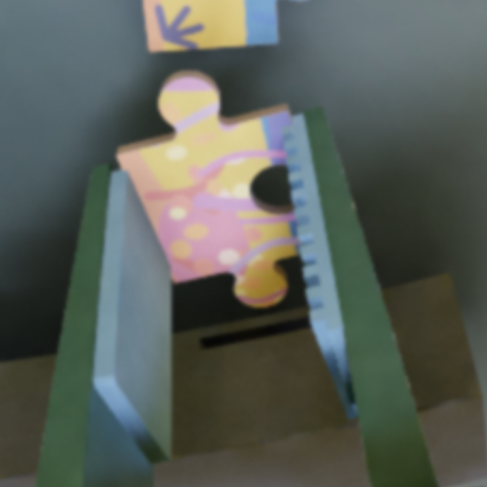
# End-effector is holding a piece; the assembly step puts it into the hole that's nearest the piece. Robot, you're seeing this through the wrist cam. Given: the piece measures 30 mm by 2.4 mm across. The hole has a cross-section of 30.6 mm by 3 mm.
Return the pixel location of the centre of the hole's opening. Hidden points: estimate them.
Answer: (266, 331)
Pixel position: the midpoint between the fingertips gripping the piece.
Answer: (225, 192)
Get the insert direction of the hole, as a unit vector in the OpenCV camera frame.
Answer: [0.26, 0.74, 0.62]
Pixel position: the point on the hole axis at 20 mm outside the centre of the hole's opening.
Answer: (242, 281)
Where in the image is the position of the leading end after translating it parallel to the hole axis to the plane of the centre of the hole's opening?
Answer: (294, 360)
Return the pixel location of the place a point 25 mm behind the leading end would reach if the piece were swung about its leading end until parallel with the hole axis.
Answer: (232, 224)
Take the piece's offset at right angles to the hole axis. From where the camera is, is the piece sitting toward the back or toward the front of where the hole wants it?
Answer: front
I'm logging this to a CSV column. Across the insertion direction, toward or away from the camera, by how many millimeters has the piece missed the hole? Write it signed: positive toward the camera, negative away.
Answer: 9.8
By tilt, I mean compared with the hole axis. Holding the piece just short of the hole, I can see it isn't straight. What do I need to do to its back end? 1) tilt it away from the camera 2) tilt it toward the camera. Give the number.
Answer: 2
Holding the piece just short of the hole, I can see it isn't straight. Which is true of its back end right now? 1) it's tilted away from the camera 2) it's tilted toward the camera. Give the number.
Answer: 1
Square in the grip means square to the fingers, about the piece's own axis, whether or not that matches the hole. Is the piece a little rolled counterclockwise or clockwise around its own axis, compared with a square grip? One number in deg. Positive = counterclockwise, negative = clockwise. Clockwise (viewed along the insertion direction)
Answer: -1
